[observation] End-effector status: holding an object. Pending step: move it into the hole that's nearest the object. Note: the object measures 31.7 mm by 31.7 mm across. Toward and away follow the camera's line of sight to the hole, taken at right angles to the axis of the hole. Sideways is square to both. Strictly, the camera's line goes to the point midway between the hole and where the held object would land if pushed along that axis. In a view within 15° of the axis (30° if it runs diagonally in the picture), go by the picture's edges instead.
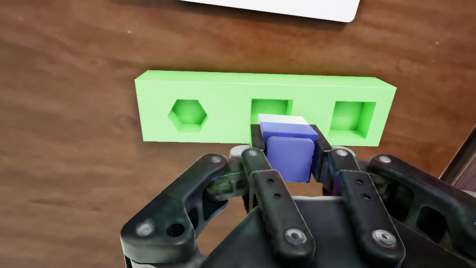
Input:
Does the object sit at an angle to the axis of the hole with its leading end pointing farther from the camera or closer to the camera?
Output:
Farther

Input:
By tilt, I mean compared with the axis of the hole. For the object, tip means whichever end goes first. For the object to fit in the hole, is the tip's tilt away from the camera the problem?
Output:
Yes

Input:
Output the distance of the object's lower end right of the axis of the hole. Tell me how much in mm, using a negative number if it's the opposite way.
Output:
1
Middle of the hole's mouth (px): [270, 118]
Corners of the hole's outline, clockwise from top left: [251, 98], [293, 99], [288, 137], [249, 136]
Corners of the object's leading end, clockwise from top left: [258, 113], [302, 116], [295, 156], [254, 153]
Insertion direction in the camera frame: [-0.02, -0.44, 0.90]
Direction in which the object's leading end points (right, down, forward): [0.00, -0.34, 0.94]
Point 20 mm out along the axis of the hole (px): [273, 128]
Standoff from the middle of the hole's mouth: 33 mm
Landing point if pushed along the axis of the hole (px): [271, 118]
